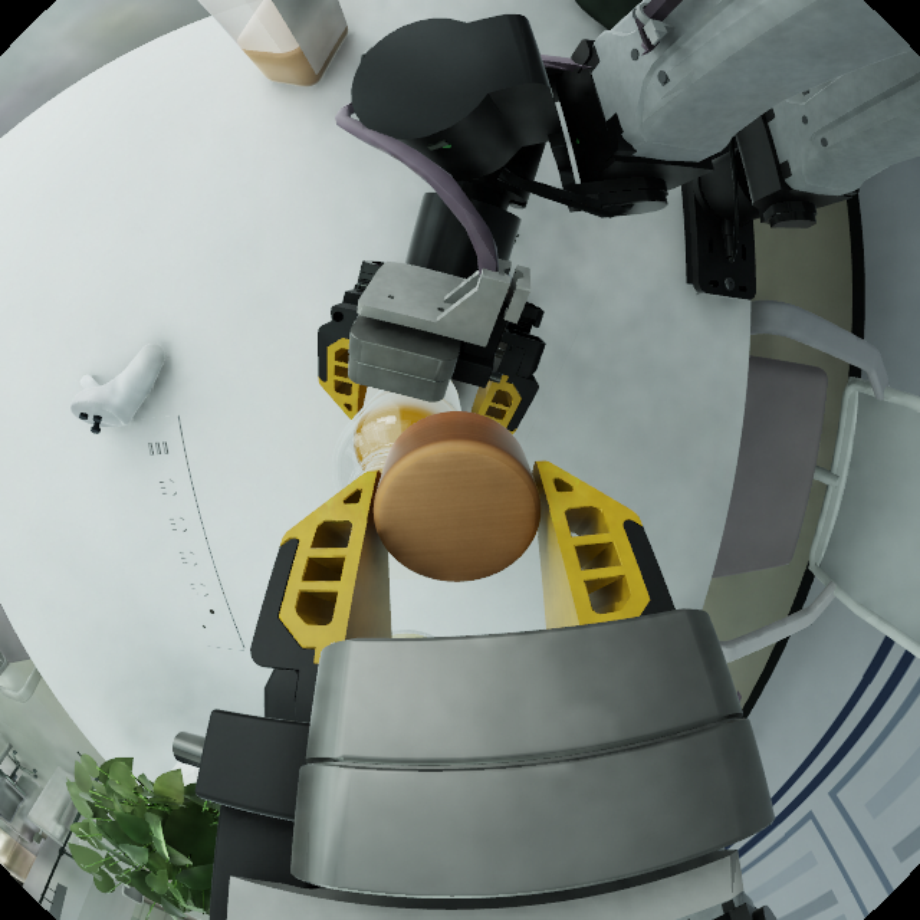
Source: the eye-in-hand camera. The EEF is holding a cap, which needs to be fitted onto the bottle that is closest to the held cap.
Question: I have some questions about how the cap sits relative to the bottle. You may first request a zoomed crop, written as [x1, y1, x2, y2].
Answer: [320, 340, 640, 660]
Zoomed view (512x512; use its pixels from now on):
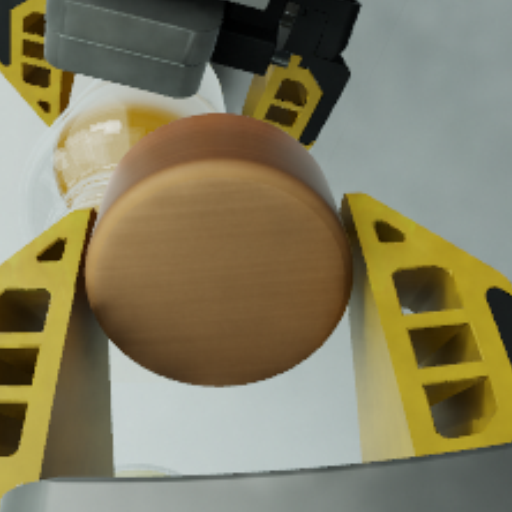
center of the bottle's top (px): [113, 265]
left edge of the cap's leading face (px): [102, 206]
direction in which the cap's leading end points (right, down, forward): [-0.02, -0.44, 0.90]
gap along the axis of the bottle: 8.8 mm
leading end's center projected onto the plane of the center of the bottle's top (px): [216, 206]
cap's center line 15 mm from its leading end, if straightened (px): [220, 247]
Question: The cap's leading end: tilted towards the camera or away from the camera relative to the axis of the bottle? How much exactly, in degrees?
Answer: 8 degrees towards
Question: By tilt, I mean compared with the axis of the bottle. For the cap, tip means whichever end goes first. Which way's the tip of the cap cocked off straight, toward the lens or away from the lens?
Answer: Toward
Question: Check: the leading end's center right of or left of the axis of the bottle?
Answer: right
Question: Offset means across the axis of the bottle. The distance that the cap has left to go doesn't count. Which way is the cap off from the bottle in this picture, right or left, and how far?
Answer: Right, 21.9 mm
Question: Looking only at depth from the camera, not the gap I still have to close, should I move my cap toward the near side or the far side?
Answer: Toward the far side.
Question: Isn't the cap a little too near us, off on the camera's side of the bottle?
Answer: Yes
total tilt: 8 degrees
